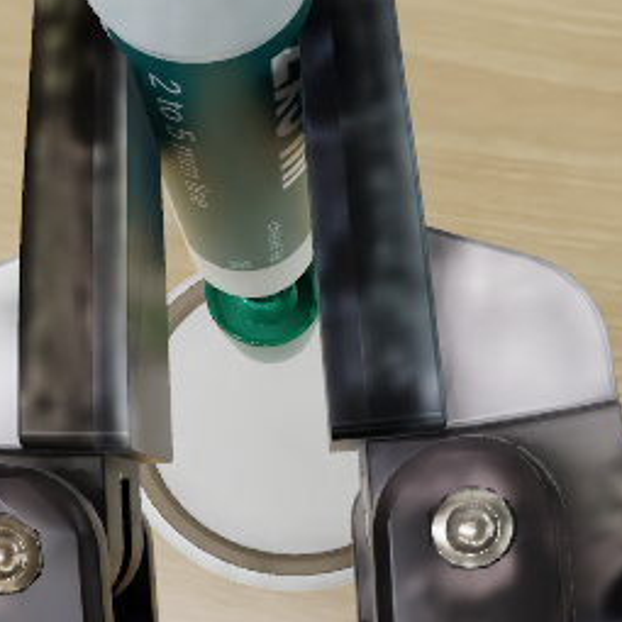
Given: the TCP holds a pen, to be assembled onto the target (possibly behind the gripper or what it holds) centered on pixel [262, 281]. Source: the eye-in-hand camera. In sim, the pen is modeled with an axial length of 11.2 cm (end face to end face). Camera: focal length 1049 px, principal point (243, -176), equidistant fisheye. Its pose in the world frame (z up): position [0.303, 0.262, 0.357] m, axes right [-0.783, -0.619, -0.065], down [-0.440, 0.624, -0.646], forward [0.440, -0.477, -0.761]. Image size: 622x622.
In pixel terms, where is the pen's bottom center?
(252, 236)

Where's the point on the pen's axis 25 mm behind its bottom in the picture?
(242, 187)

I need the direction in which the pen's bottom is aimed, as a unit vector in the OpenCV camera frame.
[0.05, 0.59, 0.80]

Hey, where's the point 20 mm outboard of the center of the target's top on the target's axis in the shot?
(255, 242)

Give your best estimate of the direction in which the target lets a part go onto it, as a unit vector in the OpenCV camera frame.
[0.06, 0.65, 0.76]

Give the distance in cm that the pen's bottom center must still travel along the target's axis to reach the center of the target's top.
1.32 cm

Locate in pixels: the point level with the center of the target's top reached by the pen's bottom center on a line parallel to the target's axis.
(257, 262)

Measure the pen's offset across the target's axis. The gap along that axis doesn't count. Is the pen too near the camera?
No

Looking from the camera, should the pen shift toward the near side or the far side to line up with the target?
Near side

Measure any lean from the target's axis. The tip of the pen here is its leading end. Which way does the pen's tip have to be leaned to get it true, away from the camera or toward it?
Toward

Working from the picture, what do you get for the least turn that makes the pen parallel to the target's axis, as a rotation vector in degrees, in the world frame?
[3, 3, 0]

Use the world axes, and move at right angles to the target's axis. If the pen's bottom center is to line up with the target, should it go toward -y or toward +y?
+y

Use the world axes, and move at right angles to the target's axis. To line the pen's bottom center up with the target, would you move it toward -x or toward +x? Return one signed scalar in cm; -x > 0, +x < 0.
0.25
